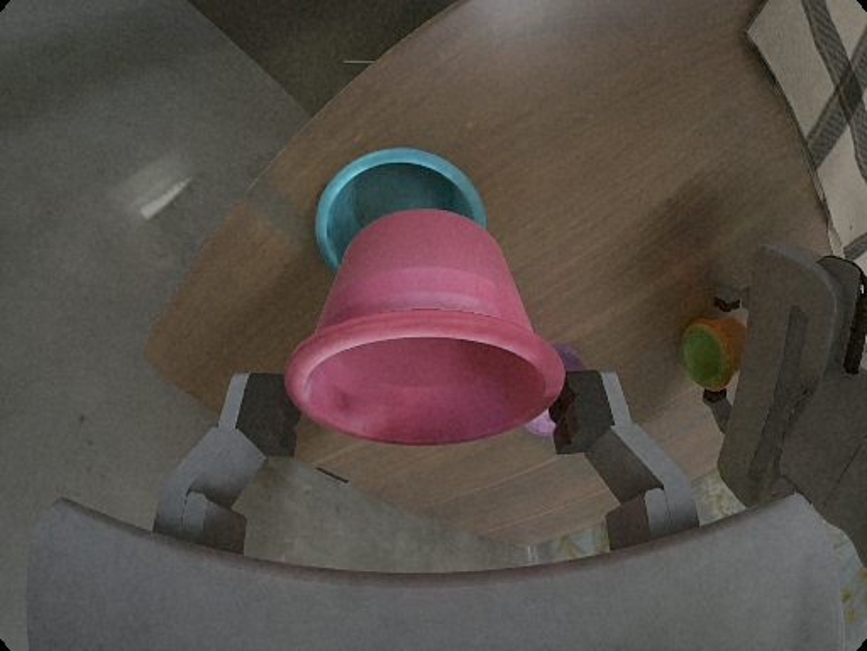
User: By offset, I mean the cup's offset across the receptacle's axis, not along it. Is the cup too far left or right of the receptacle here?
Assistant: right

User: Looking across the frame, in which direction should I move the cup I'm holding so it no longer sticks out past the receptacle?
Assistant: To the left.

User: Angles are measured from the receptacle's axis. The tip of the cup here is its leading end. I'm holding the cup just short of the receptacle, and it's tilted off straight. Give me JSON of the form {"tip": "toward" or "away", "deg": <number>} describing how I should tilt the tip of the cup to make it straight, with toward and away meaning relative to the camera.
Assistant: {"tip": "away", "deg": 13}

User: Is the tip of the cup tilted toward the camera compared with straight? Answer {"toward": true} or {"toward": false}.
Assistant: {"toward": true}

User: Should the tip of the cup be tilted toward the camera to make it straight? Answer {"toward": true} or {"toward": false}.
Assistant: {"toward": false}

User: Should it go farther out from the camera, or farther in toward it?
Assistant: Farther out from the camera, 7.5 mm.

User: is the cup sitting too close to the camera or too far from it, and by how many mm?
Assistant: too close to the camera, 7.5 mm

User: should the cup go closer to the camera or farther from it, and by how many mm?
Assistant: farther from the camera, 7.5 mm
